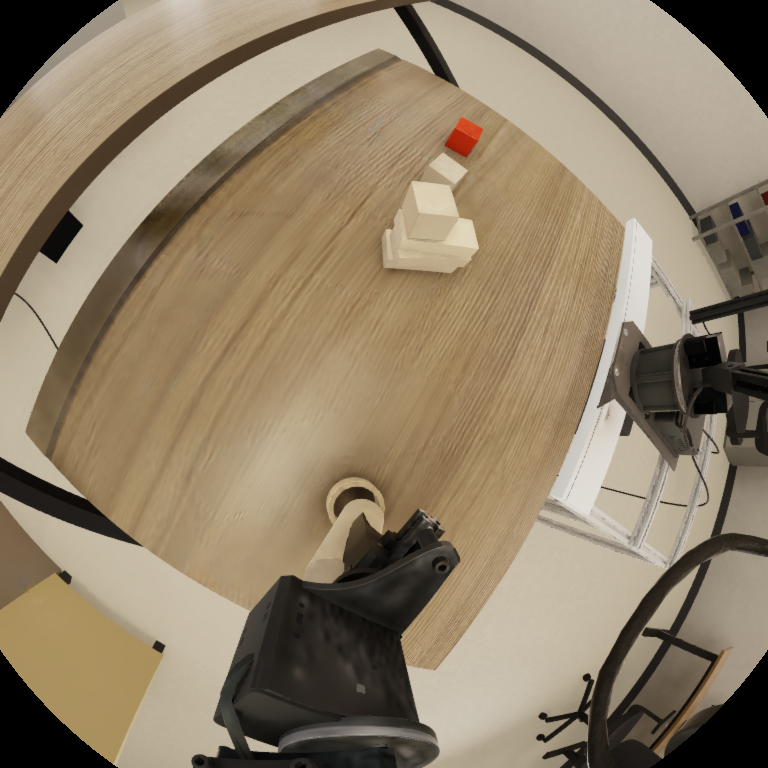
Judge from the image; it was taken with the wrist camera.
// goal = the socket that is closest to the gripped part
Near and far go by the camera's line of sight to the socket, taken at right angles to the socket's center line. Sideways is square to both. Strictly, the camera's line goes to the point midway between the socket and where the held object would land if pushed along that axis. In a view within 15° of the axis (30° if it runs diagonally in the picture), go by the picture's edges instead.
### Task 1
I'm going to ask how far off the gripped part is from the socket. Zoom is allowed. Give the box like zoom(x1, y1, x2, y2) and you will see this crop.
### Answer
zoom(310, 440, 470, 600)
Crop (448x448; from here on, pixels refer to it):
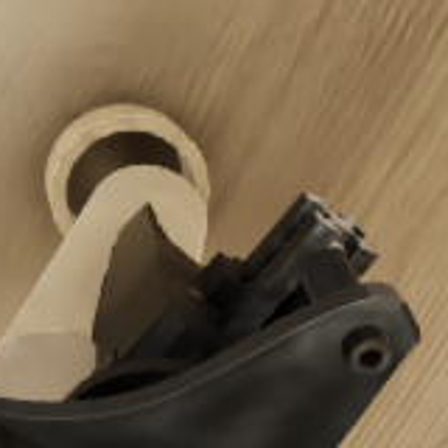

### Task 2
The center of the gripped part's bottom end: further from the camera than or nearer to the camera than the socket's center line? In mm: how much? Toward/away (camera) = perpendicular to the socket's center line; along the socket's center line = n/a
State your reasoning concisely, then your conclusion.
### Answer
Leading end at (147, 220), socket at (131, 192)
Gap along the axis ≈ 11.6 mm
Pushed straight in, it lands at (138, 206)
Its miss has a component of 15.8 px further from the camera
Scale that way ≈ 3.69 px/mm
Offset = 15.8 / 3.69 = 4.3 mm
Final answer: Further, 4.3 mm

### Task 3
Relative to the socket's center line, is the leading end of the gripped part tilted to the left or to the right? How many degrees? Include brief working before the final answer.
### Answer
Leading end at (147, 220)
50 mm back along its center line: (113, 305)
If it were straight, that would be at (195, 300)
The difference has a component of 72.9 px to the left
At about 5.24 px/mm, that's 72.9 / 5.24 = 13.9 mm
Its rear end leans asin(13.9 / 50) = 16° that way, so its leading end points to the right
Final answer: Right, 16°

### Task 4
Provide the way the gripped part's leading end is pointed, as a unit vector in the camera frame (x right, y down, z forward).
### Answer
[0.06, 0.08, 1.00]

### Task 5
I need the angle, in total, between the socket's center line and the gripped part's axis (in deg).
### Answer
18°
